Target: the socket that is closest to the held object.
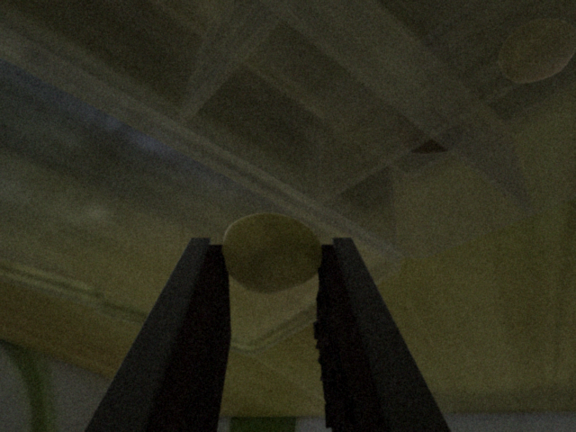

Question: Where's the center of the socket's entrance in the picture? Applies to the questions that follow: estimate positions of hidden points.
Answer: (304,131)
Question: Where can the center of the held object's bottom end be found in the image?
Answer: (270,242)
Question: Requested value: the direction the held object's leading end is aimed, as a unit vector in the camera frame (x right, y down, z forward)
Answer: [0.03, -0.65, 0.76]
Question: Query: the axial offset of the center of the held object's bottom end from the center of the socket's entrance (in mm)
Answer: 18.7 mm
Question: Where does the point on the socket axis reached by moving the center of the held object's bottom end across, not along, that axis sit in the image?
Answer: (299,217)
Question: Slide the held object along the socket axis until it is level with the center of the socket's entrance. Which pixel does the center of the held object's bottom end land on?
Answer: (279,159)
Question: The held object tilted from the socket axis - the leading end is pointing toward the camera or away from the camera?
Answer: Away
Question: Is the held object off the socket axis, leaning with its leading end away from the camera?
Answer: Yes
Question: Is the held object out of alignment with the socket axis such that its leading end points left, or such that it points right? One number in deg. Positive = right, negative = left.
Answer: -1
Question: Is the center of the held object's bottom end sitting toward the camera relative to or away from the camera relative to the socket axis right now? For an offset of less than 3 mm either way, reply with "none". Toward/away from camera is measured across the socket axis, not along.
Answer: Away
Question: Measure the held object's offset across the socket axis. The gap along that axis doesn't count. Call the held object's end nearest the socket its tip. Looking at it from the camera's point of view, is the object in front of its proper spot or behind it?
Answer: behind
